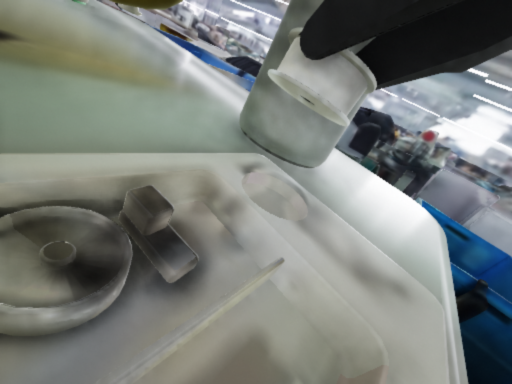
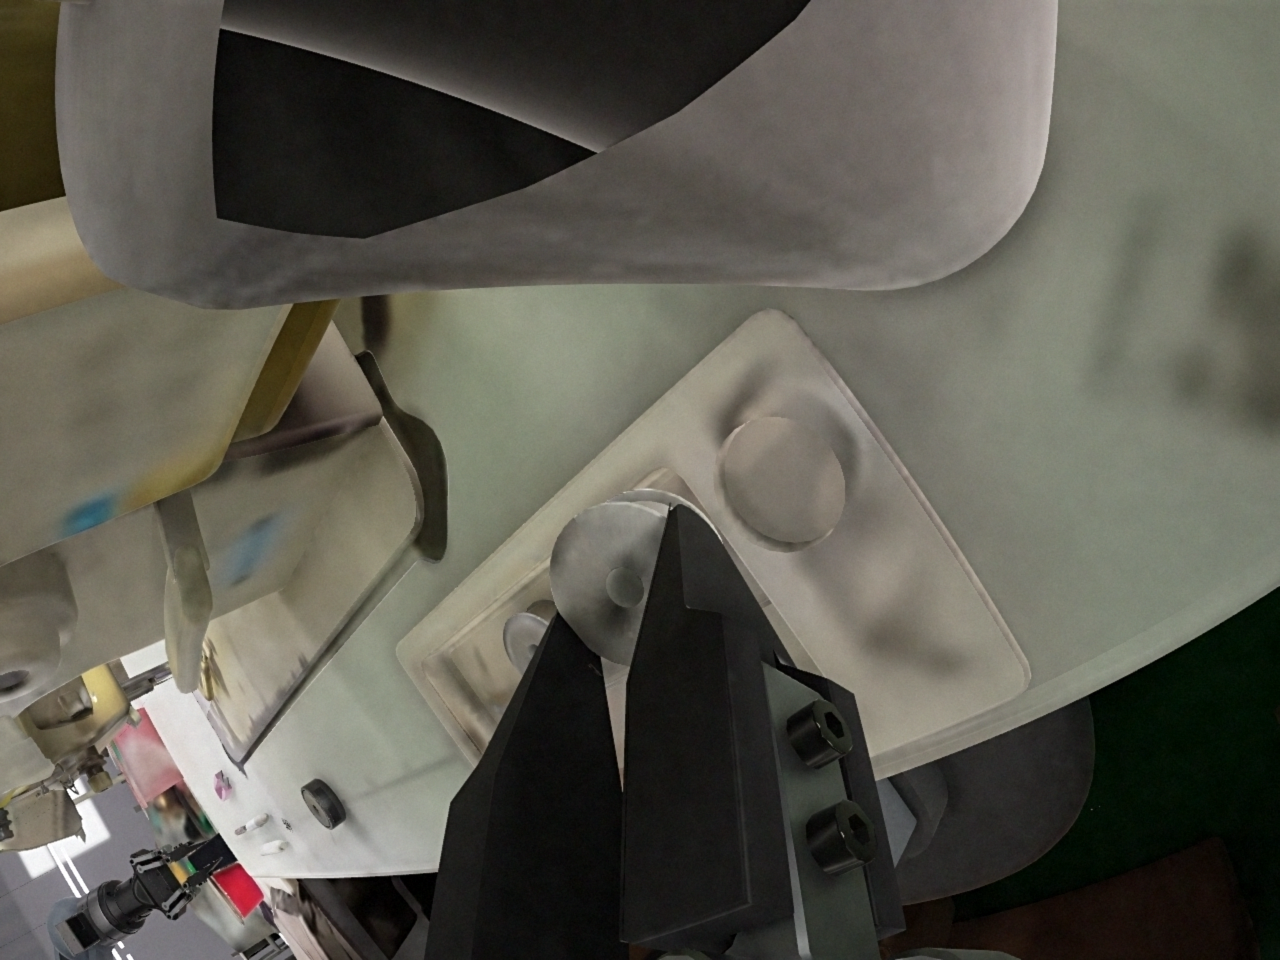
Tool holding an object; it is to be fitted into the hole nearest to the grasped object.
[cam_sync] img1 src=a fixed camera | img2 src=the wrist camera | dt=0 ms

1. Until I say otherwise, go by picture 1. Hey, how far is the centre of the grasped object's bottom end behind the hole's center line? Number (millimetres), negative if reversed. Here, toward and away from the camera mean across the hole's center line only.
-7.8
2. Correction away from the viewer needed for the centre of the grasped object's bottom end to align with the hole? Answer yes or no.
Yes
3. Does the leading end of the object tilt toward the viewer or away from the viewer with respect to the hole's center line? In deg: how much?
9° toward
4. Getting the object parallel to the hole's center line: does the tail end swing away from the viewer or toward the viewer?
Toward
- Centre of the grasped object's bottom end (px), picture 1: (306, 101)
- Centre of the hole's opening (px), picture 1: (275, 194)
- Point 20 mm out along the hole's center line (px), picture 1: (303, 147)
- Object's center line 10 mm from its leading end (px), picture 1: (330, 64)
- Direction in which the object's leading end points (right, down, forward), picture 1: [-0.52, 0.79, 0.33]
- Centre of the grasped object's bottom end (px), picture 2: (652, 566)
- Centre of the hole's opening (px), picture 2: (776, 486)
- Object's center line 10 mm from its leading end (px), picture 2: (625, 586)
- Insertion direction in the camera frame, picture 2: [0.52, -0.28, 0.81]
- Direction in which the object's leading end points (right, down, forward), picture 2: [0.41, -0.18, 0.89]
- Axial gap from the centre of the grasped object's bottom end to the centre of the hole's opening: 33.0 mm
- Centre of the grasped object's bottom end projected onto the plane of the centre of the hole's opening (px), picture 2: (735, 502)
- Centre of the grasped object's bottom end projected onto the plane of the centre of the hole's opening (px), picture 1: (255, 194)
